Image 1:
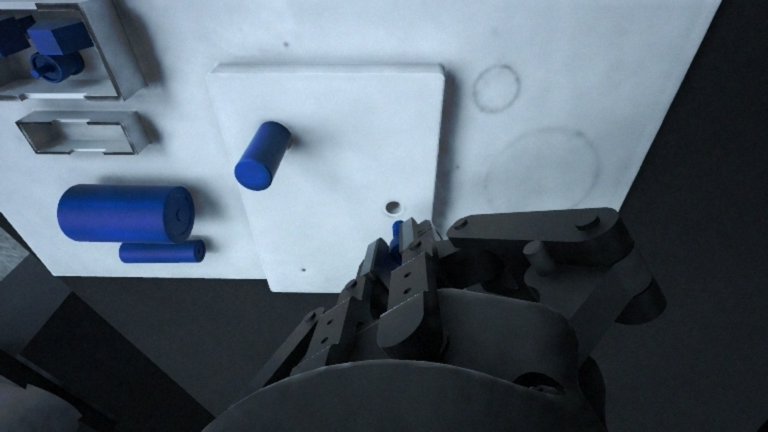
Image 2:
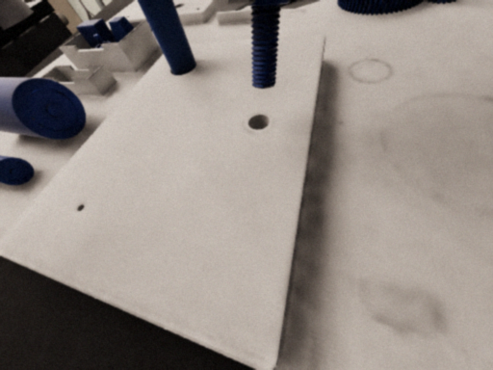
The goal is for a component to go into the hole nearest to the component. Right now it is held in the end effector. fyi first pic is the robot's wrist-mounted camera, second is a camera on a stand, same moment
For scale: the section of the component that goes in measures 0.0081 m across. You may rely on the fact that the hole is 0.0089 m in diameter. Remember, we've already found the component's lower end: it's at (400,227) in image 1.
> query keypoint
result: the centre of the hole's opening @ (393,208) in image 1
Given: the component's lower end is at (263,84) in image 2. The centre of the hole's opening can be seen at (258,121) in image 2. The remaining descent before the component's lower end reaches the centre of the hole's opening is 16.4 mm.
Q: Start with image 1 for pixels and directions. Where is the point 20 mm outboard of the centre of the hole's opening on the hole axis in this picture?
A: (393,231)
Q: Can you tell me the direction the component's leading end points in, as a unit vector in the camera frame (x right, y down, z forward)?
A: [-0.02, -0.43, 0.90]
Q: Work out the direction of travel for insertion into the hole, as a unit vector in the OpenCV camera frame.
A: [0.03, -0.64, 0.77]
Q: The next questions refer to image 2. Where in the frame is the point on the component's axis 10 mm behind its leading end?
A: (264,49)
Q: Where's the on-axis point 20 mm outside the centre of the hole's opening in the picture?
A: (252,74)
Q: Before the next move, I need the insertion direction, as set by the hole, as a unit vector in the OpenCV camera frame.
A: [0.16, 0.50, 0.85]
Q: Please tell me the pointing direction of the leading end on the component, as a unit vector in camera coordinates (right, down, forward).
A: [0.04, 0.68, 0.73]
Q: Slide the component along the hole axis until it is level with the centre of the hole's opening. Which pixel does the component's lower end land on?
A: (266,122)
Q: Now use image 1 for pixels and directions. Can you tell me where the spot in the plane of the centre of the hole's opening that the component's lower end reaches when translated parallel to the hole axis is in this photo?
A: (399,207)
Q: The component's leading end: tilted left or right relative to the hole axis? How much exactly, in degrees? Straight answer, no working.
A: 3.1° left
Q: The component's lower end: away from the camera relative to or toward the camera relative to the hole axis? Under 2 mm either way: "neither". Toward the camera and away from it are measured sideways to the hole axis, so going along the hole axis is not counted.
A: neither
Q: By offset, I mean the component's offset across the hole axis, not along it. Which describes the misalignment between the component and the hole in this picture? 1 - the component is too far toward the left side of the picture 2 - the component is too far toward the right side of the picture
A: 2
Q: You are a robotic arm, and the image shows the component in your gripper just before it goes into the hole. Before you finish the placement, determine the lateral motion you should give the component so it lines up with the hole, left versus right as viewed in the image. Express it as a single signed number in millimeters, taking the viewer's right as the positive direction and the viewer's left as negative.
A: -3 mm
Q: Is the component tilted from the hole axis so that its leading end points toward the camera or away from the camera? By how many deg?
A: 14.3° away
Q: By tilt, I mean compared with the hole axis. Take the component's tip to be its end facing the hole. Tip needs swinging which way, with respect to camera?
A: Toward the camera.
